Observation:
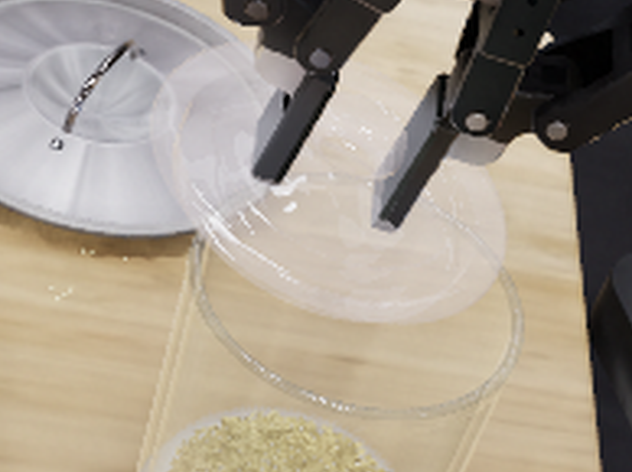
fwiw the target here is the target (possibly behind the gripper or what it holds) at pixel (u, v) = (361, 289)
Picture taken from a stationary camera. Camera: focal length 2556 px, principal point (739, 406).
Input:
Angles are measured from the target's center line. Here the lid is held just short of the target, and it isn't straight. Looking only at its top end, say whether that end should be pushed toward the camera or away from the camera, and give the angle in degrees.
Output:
Toward the camera, 2°
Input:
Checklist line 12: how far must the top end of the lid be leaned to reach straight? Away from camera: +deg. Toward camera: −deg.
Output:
-2°
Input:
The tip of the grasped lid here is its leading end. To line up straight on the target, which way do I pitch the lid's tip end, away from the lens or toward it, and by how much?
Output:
Away from the lens, 2°
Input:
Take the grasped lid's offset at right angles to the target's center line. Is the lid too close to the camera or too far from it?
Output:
Too far
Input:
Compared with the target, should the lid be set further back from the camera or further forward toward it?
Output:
Further forward
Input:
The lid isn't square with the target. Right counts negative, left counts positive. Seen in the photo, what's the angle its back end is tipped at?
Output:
-9°
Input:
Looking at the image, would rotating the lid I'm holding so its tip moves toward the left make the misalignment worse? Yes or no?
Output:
Yes
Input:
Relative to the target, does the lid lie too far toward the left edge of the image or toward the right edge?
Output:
It lies too far toward the left edge.
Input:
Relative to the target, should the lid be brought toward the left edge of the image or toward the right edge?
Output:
It should be brought toward the right edge.
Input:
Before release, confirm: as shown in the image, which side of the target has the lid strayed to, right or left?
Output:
Left
